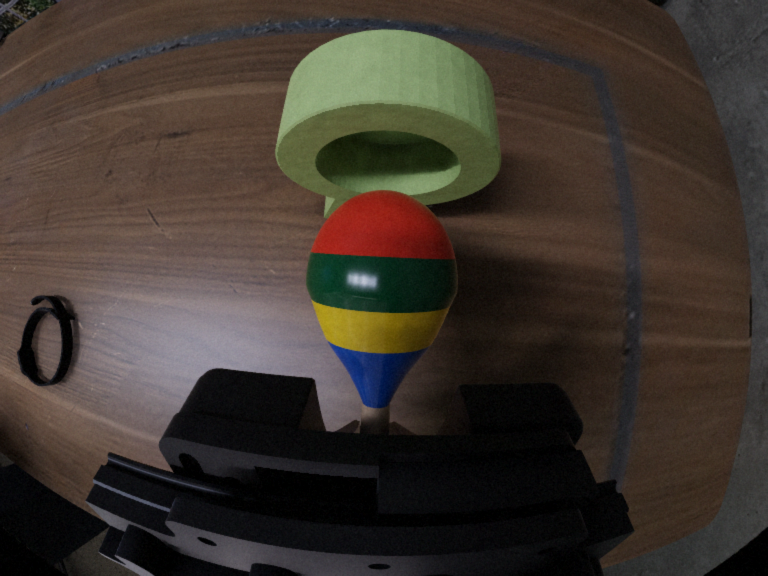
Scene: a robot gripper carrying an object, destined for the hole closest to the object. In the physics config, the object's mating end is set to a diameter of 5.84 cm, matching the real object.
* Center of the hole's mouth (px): (387, 169)
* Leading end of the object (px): (386, 190)
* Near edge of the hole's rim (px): (389, 130)
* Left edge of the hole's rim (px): (316, 167)
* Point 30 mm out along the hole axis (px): (384, 235)
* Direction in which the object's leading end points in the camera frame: [0.05, -0.99, -0.12]
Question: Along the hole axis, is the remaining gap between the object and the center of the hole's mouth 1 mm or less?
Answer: No
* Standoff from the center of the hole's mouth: 14.3 mm
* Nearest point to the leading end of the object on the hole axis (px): (386, 199)
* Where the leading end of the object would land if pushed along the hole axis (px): (387, 158)
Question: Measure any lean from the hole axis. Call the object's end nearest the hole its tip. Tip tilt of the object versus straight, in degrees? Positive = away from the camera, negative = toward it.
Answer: -13°
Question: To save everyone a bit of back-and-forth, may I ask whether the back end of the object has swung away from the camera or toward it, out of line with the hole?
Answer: Away
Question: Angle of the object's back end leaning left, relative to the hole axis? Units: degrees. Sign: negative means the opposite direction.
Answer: 0
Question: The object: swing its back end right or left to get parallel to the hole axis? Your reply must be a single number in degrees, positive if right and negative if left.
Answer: 0
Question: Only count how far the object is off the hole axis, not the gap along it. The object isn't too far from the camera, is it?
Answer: No, it isn't.
